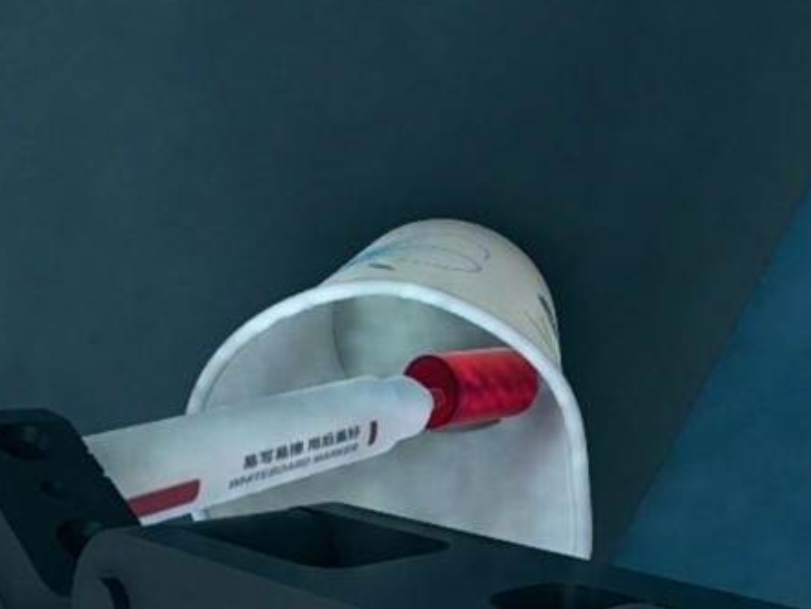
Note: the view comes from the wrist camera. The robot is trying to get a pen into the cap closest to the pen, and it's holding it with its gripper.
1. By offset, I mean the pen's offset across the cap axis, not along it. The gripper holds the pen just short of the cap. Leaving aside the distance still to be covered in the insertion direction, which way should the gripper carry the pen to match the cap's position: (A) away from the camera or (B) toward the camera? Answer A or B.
A

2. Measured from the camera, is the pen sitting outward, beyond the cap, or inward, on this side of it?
Inward

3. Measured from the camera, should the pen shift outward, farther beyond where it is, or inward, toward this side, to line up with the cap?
Outward

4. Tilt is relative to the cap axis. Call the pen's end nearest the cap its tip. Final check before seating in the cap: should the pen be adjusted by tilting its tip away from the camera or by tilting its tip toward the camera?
It should be adjusted by tilting its tip 4° toward the camera.

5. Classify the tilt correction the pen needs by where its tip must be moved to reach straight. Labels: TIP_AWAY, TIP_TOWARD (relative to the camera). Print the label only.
TIP_TOWARD

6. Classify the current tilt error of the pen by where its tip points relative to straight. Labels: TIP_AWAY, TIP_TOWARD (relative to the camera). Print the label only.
TIP_AWAY

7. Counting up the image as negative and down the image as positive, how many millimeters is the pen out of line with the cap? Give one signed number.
+1.3 mm

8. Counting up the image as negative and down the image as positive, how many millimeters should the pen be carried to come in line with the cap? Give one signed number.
-1.3 mm

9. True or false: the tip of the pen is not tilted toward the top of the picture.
False

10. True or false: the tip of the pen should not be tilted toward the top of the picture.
True

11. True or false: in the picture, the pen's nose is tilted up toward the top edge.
True
